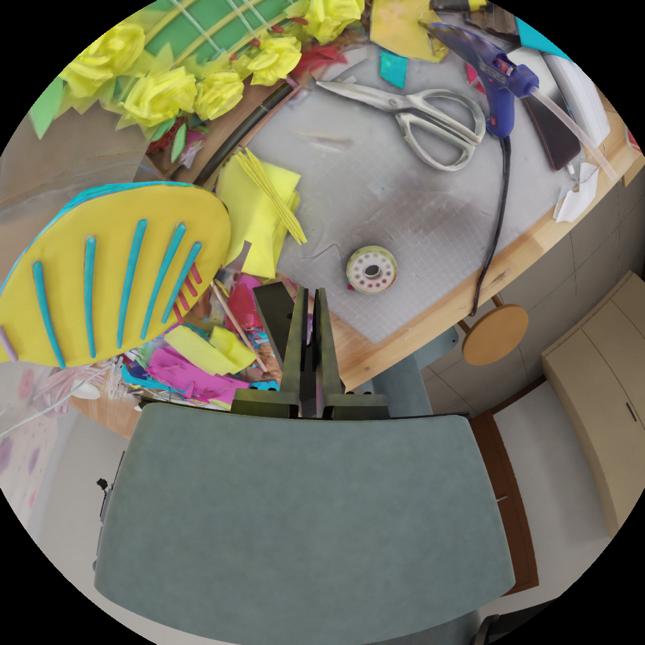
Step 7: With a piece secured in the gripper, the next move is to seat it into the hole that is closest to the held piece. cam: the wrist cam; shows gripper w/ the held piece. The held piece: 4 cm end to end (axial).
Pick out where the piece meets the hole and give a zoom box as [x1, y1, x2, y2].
[260, 300, 360, 400]
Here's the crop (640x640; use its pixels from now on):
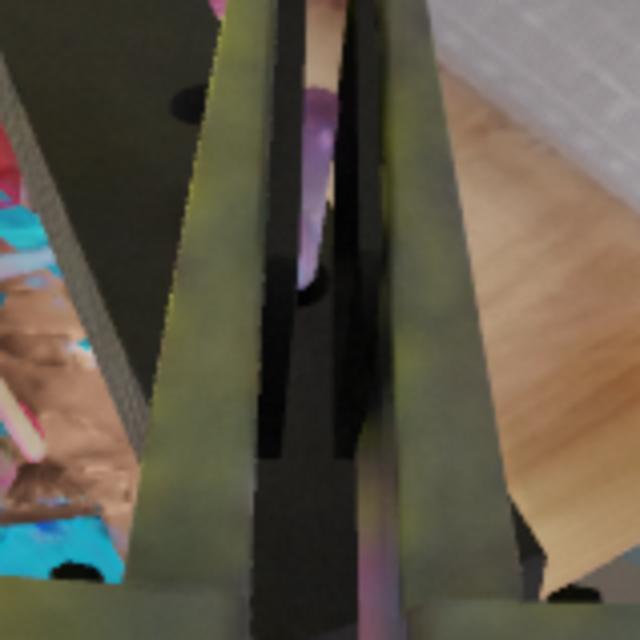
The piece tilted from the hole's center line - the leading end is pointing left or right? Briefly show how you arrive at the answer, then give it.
Leading end at x=293, y=273
30 mm back along its center line: x=308, y=153
If it were straight, that would be at x=289, y=98
The difference has a component of 17.8 px right
At about 8.37 px/mm, that's 17.8 / 8.37 = 2.1 mm
Its back end leans asin(2.1 / 30) = 4° that way, so its leading end points left
Answer: Left
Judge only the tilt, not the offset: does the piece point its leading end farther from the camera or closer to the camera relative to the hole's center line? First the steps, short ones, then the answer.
If it were straight, the piece would be seen about 45° from end-on
It's seen about 28° from end-on
Its back end leans 45 - 28 = 17° closer to the camera, so its leading end points farther from the camera
Answer: Farther
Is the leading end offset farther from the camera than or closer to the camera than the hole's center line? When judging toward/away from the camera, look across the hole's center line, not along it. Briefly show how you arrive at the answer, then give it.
Leading end at x=293, y=273, hole at x=297, y=282
Gap along the axis ≈ 3.4 mm
Pushed straight in, it lands at x=294, y=290
Its miss has a component of 8.0 px closer to the camera
Scale that way ≈ 5.28 px/mm
Offset = 8.0 / 5.28 = 1.5 mm
Answer: Closer
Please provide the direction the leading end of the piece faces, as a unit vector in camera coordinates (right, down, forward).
[-0.11, 0.54, 0.84]
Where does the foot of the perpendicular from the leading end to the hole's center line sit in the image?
x=296, y=265
